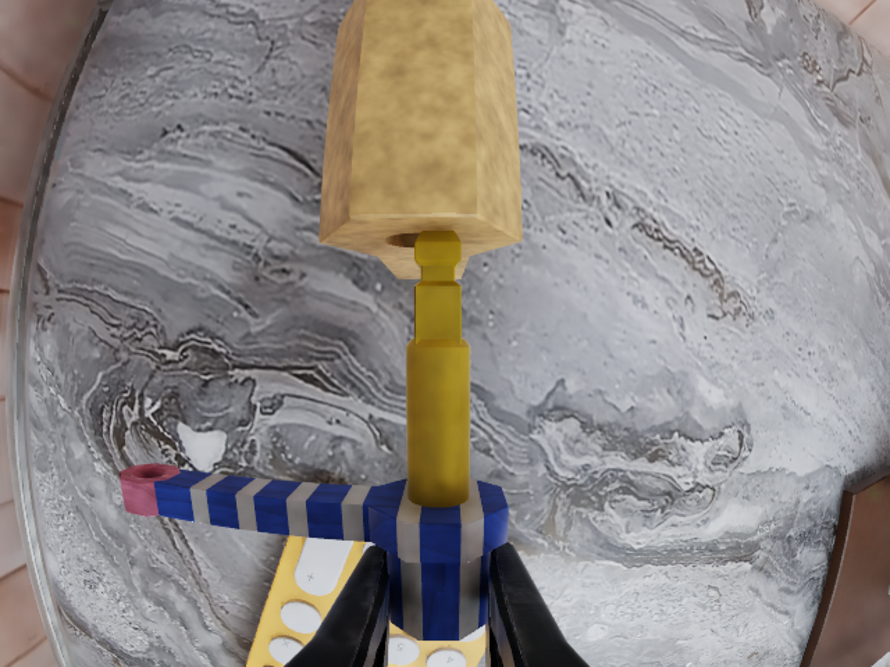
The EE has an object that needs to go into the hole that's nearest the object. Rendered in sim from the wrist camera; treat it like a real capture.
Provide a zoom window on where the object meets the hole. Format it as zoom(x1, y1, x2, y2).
zoom(290, 110, 640, 460)
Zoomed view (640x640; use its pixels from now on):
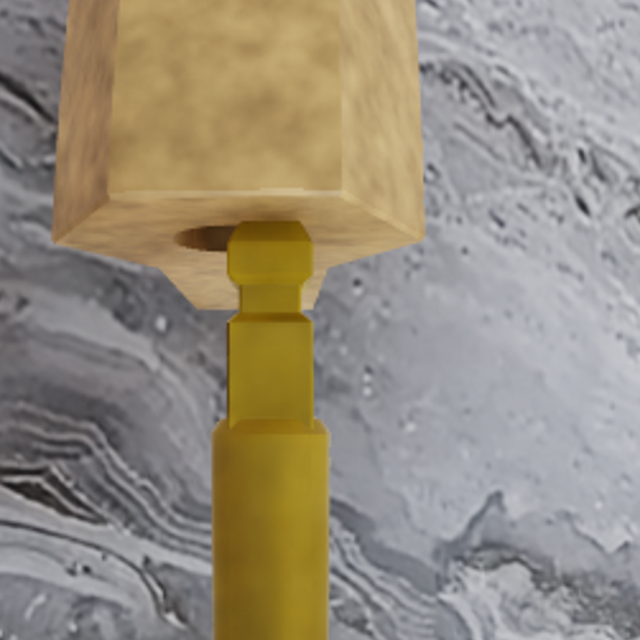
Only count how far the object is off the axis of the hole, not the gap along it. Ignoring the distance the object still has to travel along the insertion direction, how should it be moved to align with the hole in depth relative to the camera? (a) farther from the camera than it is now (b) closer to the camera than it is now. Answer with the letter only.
a
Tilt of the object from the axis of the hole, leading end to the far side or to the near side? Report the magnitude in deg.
1° to the near side
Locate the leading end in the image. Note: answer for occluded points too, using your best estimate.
(270, 226)
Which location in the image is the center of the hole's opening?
(235, 239)
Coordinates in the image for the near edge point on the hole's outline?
(234, 224)
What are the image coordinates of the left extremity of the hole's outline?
(171, 240)
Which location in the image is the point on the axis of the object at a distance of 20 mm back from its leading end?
(270, 420)
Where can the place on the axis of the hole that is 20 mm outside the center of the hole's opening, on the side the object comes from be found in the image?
(234, 412)
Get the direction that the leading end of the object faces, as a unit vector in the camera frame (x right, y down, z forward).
[0.00, -1.00, 0.00]
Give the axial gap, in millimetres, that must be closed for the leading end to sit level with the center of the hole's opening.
1 mm
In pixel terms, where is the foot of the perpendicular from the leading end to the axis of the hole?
(235, 247)
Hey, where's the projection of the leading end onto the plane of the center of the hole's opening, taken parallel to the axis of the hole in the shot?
(270, 218)
